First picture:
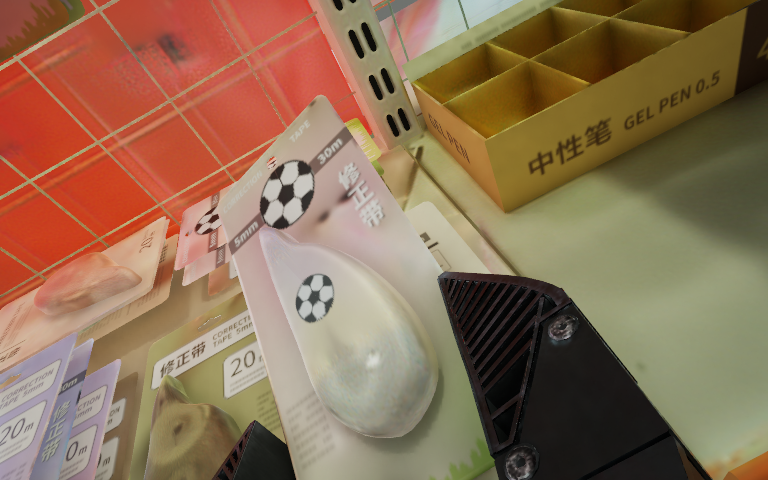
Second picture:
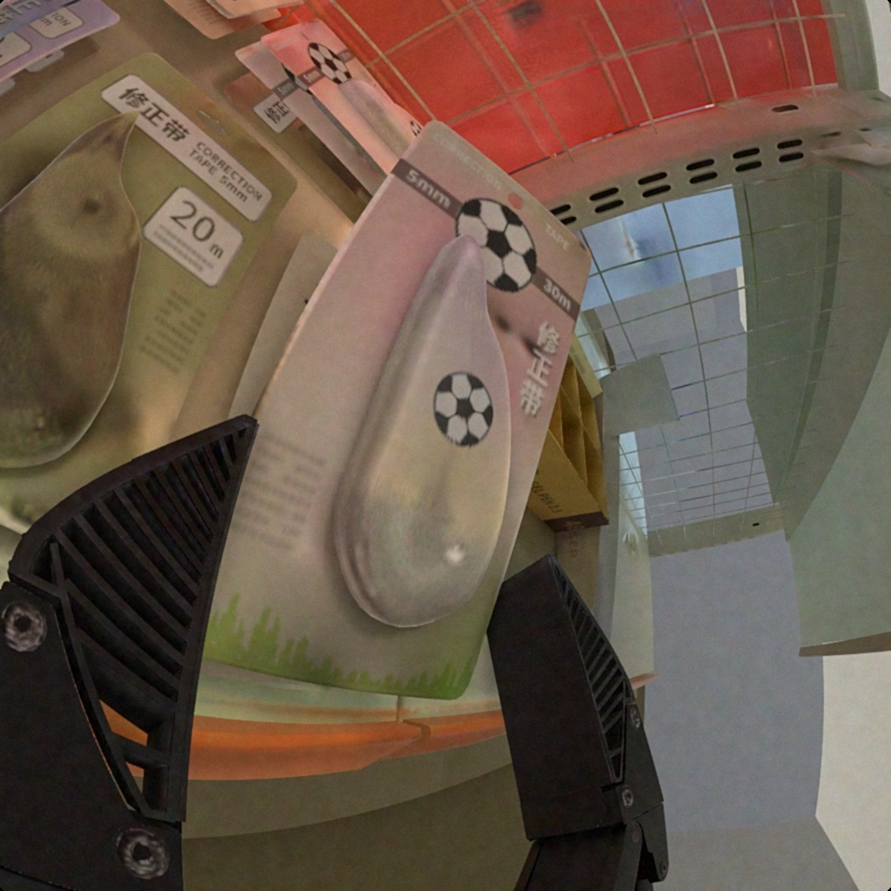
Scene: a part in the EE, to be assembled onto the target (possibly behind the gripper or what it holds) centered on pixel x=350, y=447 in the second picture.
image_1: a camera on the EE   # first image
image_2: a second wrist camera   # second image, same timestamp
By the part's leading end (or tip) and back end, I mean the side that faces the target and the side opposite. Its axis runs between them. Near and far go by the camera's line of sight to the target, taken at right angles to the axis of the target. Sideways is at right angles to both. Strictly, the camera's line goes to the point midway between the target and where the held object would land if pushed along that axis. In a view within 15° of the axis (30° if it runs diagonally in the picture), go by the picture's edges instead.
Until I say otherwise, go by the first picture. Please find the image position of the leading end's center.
x=328, y=281

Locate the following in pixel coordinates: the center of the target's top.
x=411, y=332

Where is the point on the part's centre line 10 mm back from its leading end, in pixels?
x=311, y=275

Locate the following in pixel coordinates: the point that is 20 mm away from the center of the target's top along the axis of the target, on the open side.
x=394, y=307

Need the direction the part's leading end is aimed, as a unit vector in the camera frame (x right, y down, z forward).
[0.52, 0.30, 0.80]

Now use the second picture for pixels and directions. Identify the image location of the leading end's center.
x=444, y=377

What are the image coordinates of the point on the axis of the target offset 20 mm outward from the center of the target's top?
x=394, y=434

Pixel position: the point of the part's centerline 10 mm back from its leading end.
x=468, y=370

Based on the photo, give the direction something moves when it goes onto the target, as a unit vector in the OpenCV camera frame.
[-0.84, 0.20, 0.51]

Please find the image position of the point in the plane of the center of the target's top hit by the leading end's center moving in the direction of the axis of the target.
x=316, y=422

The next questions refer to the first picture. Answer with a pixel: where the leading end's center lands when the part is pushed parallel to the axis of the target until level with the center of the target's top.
x=379, y=348

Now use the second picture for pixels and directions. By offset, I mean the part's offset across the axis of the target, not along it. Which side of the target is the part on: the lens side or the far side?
the lens side

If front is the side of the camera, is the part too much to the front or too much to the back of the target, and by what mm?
Too much to the front, 12 mm.

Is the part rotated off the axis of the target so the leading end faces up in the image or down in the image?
Up

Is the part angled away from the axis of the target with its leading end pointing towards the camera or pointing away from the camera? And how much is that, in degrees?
Away, 25 degrees

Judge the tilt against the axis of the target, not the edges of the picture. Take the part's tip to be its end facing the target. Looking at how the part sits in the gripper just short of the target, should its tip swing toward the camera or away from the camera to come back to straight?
Its tip should swing 25° toward the camera.

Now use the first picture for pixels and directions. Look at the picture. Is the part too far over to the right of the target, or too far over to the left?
left
